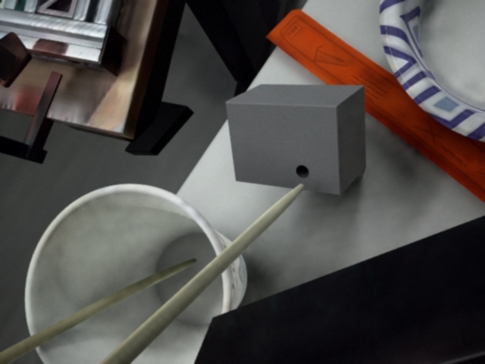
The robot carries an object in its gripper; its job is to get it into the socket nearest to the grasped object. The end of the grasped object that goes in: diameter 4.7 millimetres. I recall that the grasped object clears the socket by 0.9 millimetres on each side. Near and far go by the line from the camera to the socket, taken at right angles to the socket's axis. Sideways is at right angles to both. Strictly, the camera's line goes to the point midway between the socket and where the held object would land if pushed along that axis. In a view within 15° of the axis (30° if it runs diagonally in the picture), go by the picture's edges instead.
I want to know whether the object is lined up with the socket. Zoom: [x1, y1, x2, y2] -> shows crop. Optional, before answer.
[240, 140, 340, 240]
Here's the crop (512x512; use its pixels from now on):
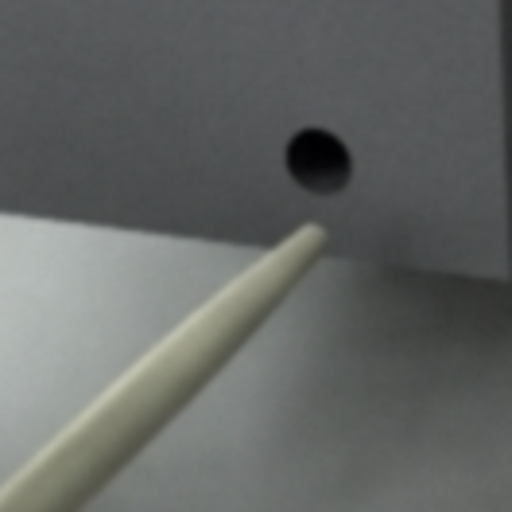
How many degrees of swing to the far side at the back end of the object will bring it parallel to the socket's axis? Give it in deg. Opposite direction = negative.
7
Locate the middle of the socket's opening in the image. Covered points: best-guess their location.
[318, 161]
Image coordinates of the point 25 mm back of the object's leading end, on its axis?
[210, 338]
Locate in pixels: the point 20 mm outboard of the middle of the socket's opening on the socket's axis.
[220, 250]
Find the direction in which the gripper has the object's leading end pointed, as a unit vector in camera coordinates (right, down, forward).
[0.44, -0.31, 0.84]
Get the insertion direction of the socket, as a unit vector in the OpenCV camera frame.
[0.51, -0.39, 0.77]
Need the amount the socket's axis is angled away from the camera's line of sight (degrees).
34 deg
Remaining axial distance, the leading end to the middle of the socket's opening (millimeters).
8.6 mm
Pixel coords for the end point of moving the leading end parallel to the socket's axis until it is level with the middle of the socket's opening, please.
[354, 200]
